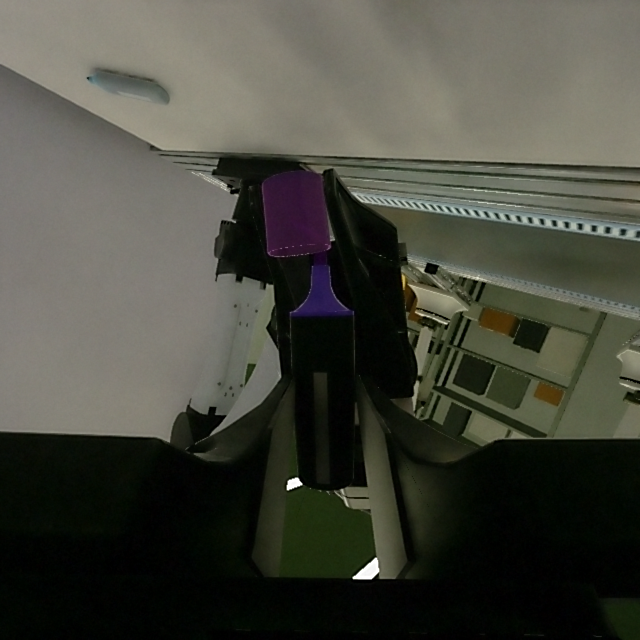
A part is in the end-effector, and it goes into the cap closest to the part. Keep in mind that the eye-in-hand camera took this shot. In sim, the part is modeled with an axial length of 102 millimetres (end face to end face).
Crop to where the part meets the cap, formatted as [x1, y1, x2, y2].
[240, 190, 430, 380]
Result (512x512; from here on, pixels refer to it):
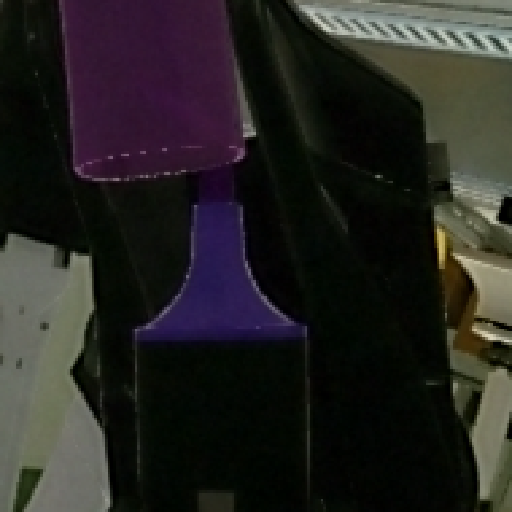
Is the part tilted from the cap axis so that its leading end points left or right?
right
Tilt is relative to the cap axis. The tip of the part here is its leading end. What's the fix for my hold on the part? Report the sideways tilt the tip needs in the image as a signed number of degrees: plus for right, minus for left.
-5°
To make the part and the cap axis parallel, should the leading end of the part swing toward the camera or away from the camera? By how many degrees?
away, 5°
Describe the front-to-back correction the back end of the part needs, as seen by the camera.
Leaning toward the camera
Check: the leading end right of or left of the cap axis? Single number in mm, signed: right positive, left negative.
8.9
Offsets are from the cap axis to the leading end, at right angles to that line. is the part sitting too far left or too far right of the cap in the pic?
too far right
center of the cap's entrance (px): [160, 163]
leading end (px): [217, 162]
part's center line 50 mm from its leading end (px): [224, 477]
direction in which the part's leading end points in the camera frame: [-0.02, -1.00, -0.04]
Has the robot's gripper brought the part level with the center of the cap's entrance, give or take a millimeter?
yes
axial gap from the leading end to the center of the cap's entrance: 0.7 mm
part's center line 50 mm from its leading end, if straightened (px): [250, 479]
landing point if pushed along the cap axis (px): [216, 158]
